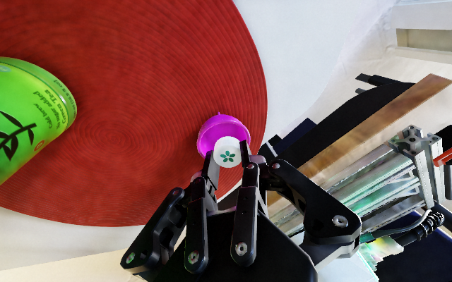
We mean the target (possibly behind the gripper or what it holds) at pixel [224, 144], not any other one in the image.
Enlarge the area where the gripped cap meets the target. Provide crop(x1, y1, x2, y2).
crop(180, 90, 290, 200)
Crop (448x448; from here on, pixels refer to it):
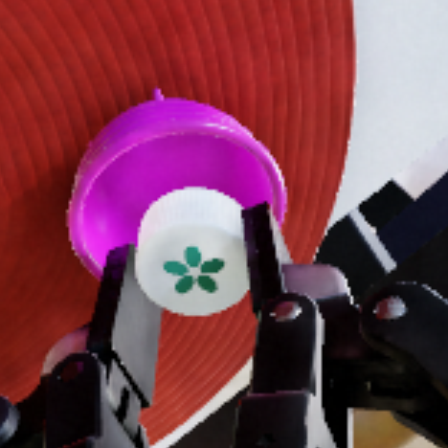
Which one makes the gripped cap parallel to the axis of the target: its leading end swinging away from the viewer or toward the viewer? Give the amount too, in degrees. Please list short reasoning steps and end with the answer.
Leading end at (195, 234)
10 mm back along its center line: (195, 257)
If it were straight, that would be at (203, 258)
The difference has a component of 3.3 px toward the viewer
At about 2.97 px/mm, that's 3.3 / 2.97 = 1.1 mm
Its rear end leans asin(1.1 / 10) = 6° that way, so its leading end points away from the viewer
Answer: Toward, 6°
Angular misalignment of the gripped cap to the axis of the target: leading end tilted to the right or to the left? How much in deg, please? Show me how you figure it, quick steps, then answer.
Leading end at (195, 234)
10 mm back along its center line: (195, 257)
If it were straight, that would be at (203, 258)
The difference has a component of 7.8 px to the left
At about 3.97 px/mm, that's 7.8 / 3.97 = 2.0 mm
Its rear end leans asin(2.0 / 10) = 12° that way, so its leading end points to the right
Answer: Right, 12°
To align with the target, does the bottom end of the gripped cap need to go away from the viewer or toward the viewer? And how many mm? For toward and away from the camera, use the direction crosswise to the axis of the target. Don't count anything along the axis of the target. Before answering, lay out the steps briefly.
Leading end at (195, 234), target at (180, 220)
Gap along the axis ≈ 5.7 mm
Pushed straight in, it lands at (191, 221)
Its miss has a component of 4.3 px away from the viewer
Scale that way ≈ 2.9 px/mm
Offset = 4.3 / 2.9 = 1.5 mm
Answer: Toward, 1.5 mm
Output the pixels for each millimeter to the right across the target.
3.7
